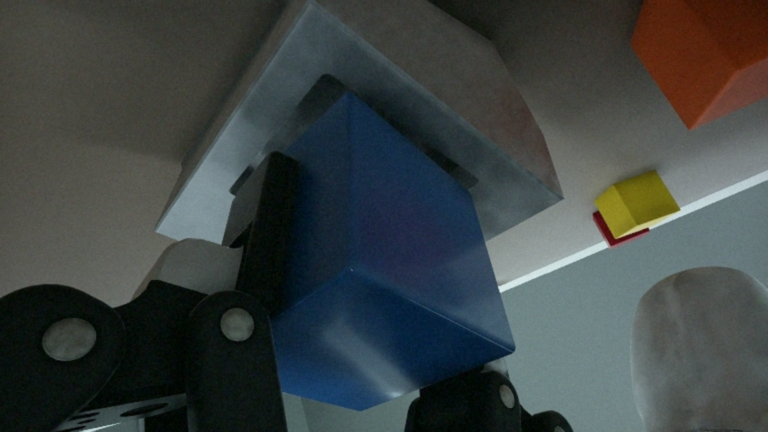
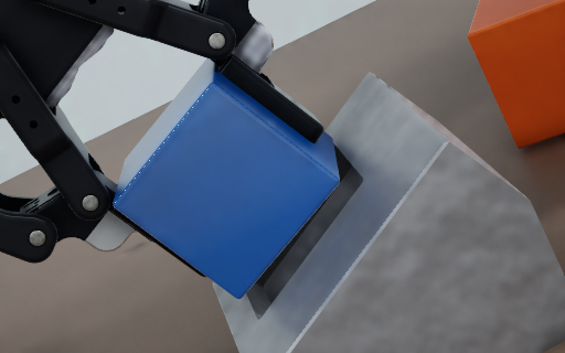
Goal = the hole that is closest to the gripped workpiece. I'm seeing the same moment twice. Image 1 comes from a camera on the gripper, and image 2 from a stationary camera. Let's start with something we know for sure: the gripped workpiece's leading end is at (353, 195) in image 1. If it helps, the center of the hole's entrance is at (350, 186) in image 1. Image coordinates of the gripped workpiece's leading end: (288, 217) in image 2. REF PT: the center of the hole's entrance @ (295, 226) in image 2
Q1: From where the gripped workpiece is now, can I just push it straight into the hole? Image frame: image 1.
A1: Not yet. Tilt the gripped workpiece's tail end 5 degrees left and 3 degrees farther from the camera, pivoting on its leading end. Turn it 7 degrees counterclockwise, as seen from its tail end. Then push it straight in.
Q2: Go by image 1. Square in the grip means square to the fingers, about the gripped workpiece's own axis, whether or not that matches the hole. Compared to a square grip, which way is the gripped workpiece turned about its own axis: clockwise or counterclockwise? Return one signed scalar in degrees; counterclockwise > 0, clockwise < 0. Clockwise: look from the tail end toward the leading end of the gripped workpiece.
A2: -7
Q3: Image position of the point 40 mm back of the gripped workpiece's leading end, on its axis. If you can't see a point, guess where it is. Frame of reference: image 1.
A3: (356, 322)
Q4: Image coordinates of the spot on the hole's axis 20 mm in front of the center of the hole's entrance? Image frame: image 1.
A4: (345, 242)
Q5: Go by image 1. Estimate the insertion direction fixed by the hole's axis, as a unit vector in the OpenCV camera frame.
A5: [0.02, -0.78, 0.63]
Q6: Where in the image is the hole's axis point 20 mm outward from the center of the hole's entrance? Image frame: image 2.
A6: (245, 191)
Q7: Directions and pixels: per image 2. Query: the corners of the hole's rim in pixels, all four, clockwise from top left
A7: (330, 138), (364, 179), (258, 321), (234, 267)
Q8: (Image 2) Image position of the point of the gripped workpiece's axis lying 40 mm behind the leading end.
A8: (188, 140)
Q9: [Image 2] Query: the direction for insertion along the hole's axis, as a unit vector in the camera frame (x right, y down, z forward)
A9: [0.79, 0.55, 0.28]
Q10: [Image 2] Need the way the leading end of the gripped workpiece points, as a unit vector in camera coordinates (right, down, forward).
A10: [0.78, 0.60, 0.19]
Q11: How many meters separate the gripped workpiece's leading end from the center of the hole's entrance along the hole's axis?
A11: 0.0034 m
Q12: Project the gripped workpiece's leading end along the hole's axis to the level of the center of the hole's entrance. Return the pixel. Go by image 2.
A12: (297, 223)
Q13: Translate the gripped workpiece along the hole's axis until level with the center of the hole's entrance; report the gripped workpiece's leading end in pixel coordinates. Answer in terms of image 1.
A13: (354, 186)
